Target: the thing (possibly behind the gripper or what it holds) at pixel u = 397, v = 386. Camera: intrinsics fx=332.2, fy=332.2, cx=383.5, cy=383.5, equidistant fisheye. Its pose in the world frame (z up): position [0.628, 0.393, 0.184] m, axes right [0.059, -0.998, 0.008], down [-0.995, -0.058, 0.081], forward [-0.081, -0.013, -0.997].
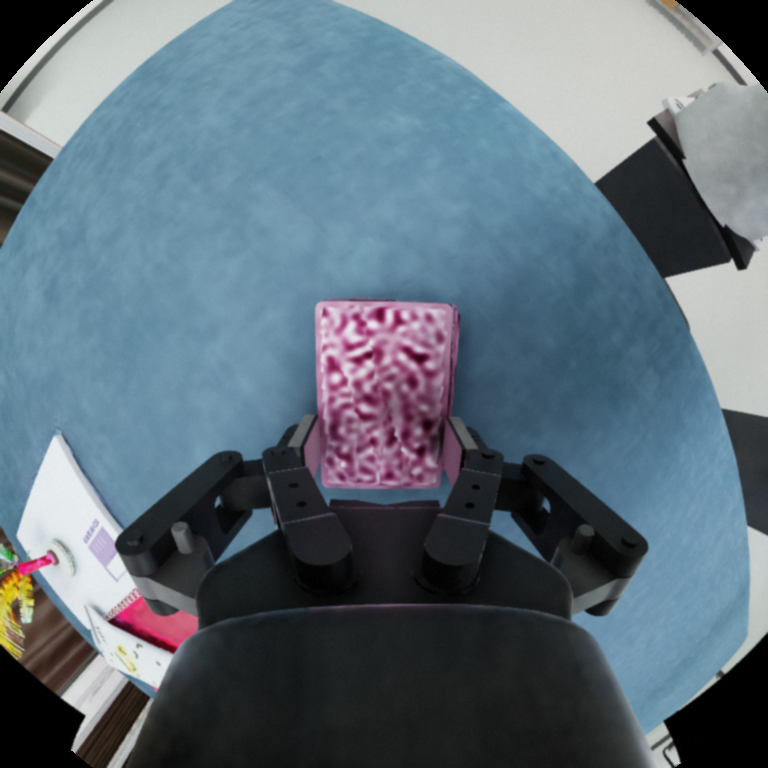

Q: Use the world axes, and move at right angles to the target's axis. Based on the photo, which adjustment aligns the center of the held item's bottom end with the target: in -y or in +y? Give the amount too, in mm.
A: -y, 6.6 mm
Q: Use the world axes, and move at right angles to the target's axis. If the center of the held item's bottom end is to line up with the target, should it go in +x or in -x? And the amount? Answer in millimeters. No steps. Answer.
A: +x, 4.2 mm
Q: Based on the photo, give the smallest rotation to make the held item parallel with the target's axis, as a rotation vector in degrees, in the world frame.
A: [-1, 9, 0]
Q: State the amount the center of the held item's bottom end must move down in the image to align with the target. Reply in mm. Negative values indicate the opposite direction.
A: -3.8
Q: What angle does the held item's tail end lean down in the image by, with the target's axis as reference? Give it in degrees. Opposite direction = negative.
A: 9
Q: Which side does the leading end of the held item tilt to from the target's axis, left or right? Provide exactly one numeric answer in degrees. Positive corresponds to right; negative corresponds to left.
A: -1
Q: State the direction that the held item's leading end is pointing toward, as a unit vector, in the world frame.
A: [0.16, 0.02, -0.99]
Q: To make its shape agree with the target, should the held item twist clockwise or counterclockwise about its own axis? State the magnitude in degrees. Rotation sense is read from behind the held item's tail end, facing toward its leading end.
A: Clockwise, 1°
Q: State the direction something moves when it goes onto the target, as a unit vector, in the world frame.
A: [0.00, 0.00, -1.00]
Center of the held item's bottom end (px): (384, 398)
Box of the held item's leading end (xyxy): [322, 298, 455, 482]
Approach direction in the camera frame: [-0.01, -0.08, 1.00]
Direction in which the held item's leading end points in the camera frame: [-0.02, -0.24, 0.97]
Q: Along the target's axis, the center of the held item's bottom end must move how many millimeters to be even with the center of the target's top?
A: Hard to tell when looking along the axis: about 13 to 31 mm. A look from the side would settle it.
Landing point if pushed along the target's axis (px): (384, 394)
